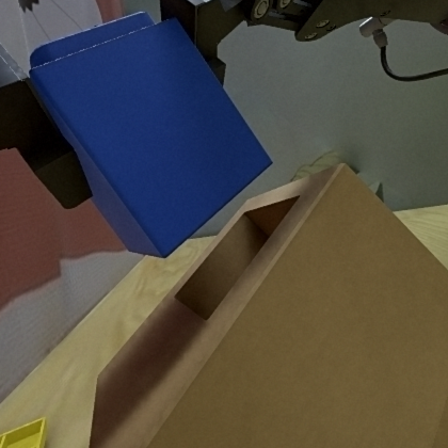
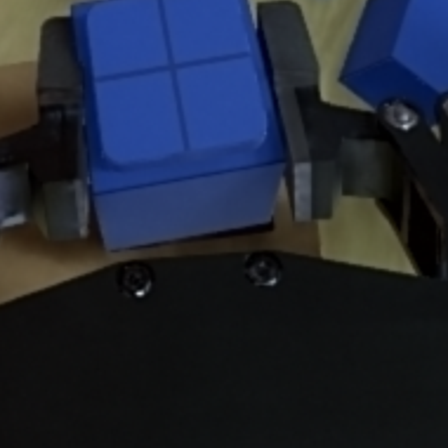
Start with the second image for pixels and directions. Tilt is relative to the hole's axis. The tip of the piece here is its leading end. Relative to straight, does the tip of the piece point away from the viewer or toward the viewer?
away
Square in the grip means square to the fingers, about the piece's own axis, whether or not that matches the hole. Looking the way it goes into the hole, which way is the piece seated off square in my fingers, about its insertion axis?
Counterclockwise
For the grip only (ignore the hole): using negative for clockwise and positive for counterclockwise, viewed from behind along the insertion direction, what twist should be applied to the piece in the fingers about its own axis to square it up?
-5.1°
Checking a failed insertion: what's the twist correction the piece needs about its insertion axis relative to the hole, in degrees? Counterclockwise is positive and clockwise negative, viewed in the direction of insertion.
-4.6°
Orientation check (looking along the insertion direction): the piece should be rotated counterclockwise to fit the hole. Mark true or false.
False
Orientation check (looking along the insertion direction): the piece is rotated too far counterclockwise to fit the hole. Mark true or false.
True
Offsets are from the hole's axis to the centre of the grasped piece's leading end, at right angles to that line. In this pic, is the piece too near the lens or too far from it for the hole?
Too near
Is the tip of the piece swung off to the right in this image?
No.
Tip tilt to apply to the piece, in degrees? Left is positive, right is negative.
-5.6°
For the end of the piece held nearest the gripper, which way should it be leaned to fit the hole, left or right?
left
